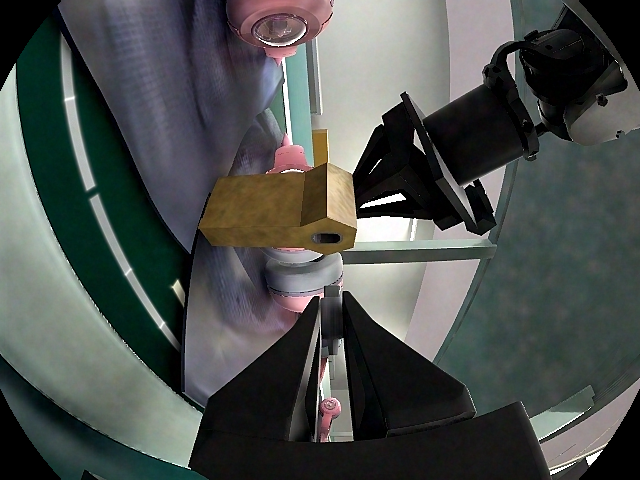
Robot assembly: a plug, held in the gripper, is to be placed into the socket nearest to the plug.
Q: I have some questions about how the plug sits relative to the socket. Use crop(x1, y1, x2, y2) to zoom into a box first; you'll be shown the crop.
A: crop(250, 210, 420, 380)
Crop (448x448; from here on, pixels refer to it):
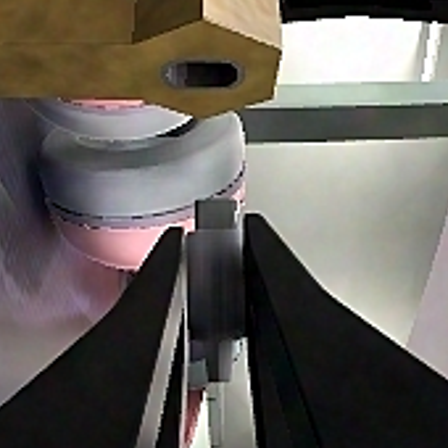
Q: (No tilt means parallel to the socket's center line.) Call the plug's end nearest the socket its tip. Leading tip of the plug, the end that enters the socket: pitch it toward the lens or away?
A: Away
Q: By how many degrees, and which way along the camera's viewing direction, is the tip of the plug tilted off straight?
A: 5° toward the camera
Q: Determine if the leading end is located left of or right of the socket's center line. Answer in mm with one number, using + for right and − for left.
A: 2.6
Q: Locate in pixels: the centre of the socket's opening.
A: (202, 75)
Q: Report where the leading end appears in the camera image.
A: (215, 201)
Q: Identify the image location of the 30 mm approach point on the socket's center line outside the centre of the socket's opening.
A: (201, 205)
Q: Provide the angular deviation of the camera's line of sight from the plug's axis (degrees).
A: 71°
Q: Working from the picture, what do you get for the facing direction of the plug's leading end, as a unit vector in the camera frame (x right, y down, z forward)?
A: [0.00, -0.86, 0.51]
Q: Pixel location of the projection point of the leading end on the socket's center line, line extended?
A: (201, 197)
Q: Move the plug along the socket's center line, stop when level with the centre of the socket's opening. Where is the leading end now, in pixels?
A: (215, 79)
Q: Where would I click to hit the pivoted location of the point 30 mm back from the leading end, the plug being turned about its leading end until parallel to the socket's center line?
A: (215, 355)
